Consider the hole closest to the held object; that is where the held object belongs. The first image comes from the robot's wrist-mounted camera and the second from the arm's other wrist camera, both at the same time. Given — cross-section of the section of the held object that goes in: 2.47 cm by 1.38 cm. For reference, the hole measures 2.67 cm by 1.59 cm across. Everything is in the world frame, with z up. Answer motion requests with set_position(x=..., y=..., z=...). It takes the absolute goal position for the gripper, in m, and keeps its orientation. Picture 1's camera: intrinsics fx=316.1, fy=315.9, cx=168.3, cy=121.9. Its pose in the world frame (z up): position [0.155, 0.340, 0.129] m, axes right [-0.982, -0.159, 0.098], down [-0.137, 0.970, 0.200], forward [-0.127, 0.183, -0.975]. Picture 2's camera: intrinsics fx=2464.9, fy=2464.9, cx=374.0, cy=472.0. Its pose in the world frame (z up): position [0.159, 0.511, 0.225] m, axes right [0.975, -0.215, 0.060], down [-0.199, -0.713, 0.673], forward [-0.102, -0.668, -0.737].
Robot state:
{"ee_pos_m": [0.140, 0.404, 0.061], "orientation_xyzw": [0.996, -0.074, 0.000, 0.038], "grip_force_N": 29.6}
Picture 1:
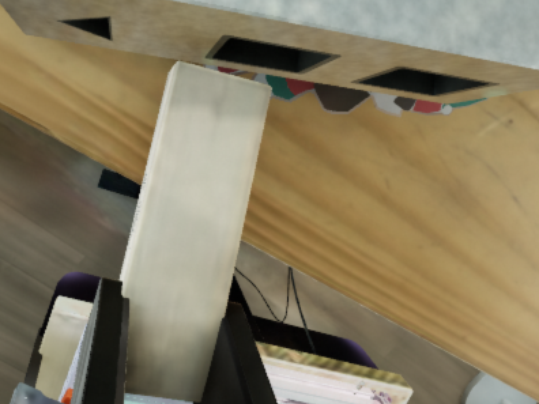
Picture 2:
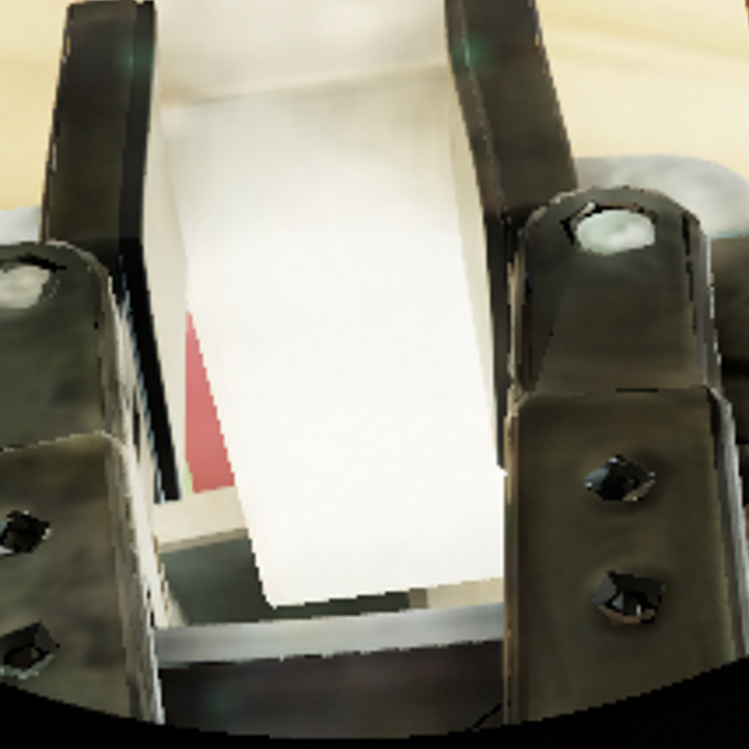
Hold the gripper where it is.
set_position(x=0.140, y=0.404, z=0.061)

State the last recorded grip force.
29.6 N
